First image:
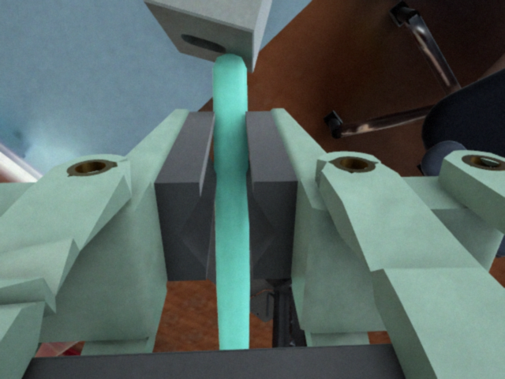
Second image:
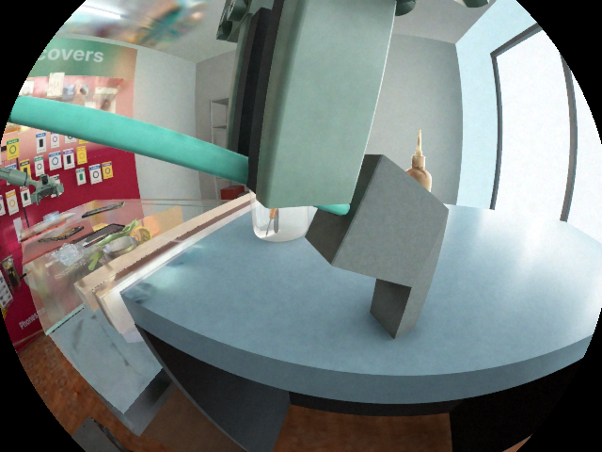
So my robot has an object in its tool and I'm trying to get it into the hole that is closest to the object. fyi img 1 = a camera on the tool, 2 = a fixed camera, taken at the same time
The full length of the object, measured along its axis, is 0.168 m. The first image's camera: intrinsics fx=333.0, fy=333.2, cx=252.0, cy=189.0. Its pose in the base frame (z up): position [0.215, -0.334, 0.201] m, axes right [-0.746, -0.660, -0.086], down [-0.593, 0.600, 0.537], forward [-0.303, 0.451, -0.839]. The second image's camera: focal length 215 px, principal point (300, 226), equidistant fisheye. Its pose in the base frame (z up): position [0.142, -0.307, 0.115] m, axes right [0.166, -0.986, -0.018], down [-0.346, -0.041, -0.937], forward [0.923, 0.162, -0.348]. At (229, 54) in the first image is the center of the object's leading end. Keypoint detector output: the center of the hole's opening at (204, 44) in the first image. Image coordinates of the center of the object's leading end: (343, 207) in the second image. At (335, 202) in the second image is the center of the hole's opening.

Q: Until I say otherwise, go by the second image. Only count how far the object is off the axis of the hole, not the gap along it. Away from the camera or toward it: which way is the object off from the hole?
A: toward

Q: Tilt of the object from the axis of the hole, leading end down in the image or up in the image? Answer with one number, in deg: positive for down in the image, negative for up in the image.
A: -2

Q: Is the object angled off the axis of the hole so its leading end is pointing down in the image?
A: No

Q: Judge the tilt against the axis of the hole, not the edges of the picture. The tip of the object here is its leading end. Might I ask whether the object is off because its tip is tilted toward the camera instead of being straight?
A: No

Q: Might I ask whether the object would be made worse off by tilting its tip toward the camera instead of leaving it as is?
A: No
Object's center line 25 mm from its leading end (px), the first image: (230, 138)
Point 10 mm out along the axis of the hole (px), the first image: (195, 77)
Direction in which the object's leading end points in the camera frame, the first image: [0.00, -0.99, -0.14]
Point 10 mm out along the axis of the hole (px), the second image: (313, 192)
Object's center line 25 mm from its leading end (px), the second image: (285, 184)
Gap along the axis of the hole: 0.1 cm
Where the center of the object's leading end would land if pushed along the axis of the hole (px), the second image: (345, 208)
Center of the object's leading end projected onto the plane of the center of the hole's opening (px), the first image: (230, 51)
